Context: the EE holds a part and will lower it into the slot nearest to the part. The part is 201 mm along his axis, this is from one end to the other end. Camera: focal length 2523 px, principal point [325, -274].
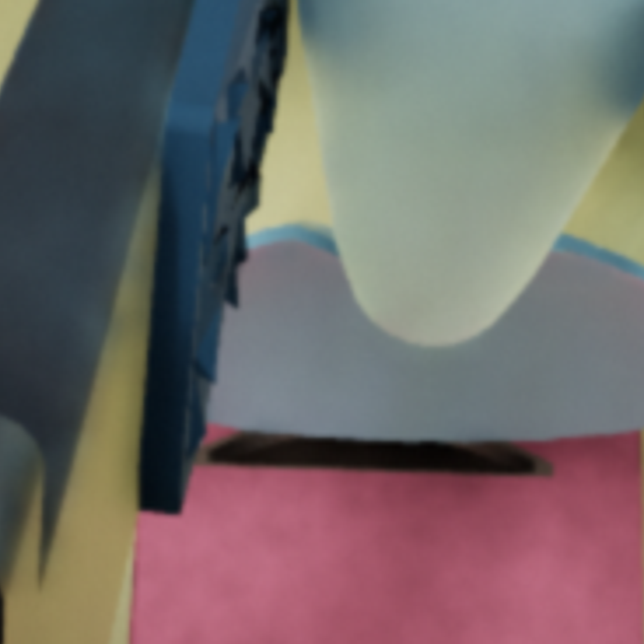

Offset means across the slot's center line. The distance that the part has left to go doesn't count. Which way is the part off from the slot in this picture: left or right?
right
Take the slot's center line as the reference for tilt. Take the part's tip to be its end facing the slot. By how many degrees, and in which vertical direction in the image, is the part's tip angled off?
5° down
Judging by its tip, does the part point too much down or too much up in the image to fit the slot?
down
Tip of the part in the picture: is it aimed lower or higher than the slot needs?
lower
